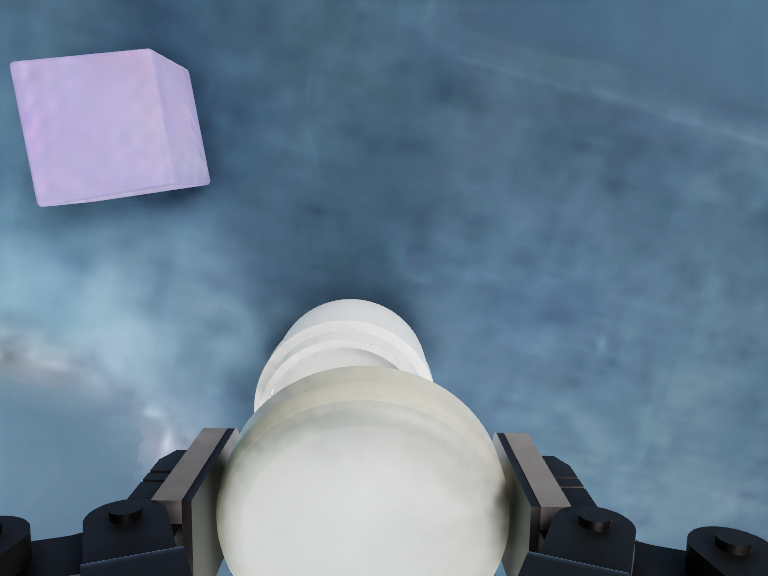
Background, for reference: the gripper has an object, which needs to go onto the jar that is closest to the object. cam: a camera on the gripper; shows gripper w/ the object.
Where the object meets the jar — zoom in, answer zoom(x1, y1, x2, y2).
zoom(60, 126, 510, 576)
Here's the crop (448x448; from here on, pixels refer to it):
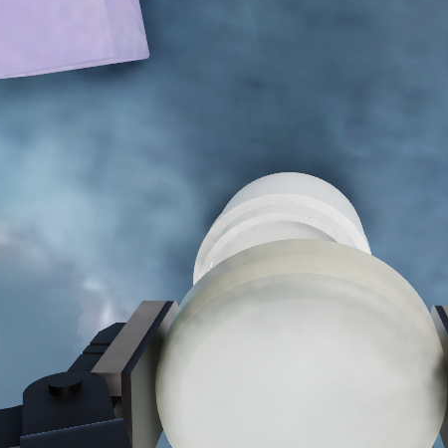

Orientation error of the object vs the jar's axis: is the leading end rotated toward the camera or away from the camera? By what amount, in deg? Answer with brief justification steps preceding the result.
If it were straight, the object would be seen about 25° from end-on
It's seen about 32° from end-on
Its tail end leans 32 - 25 = 7° away from the camera, so its leading end points toward the camera
So: toward, 7 deg

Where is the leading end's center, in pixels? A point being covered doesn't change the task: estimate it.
x=303, y=364

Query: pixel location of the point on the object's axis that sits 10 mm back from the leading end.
x=301, y=394

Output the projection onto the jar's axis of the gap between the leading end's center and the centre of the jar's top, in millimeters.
38.5 mm

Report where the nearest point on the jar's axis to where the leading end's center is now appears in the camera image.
x=273, y=363
